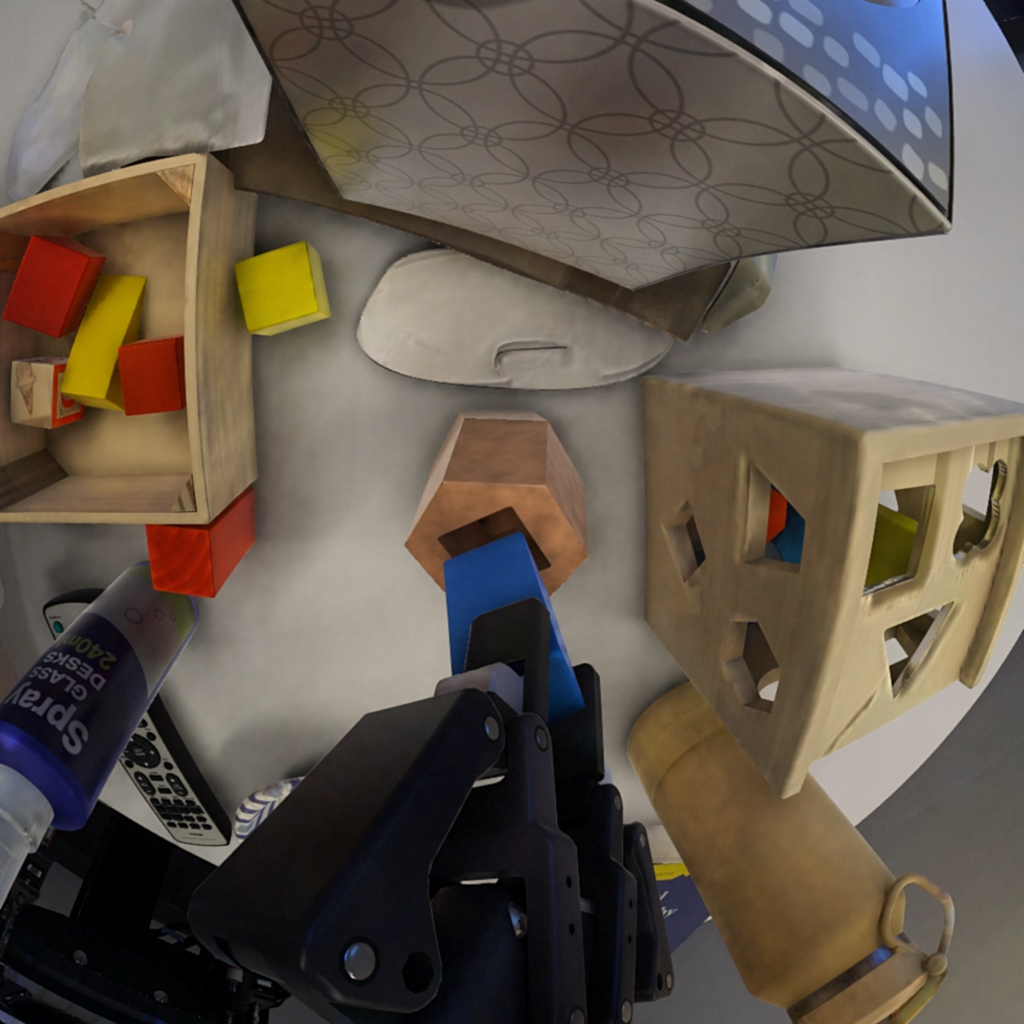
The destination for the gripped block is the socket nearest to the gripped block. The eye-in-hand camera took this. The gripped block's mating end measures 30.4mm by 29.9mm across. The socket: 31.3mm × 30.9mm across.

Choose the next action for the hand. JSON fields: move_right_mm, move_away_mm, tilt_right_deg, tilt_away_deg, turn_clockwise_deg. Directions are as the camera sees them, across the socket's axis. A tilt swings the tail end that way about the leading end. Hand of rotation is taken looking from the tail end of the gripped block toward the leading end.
{"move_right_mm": -1.8, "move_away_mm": -7.4, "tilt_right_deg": -11, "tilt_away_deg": 9, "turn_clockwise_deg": -10}
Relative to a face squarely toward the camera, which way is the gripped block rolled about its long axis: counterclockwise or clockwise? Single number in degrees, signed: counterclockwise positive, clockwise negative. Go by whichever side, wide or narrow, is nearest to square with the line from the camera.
12
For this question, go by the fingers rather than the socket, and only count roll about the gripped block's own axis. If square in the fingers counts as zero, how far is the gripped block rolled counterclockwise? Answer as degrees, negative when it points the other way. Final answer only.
-10
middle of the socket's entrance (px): [494, 552]
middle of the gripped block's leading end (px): [496, 576]
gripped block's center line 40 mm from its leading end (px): [511, 653]
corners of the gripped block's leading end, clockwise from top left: [441, 560], [521, 529], [547, 590], [474, 617]
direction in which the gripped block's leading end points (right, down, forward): [-0.14, -0.49, 0.86]
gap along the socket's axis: 4 mm
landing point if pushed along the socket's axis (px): [497, 567]
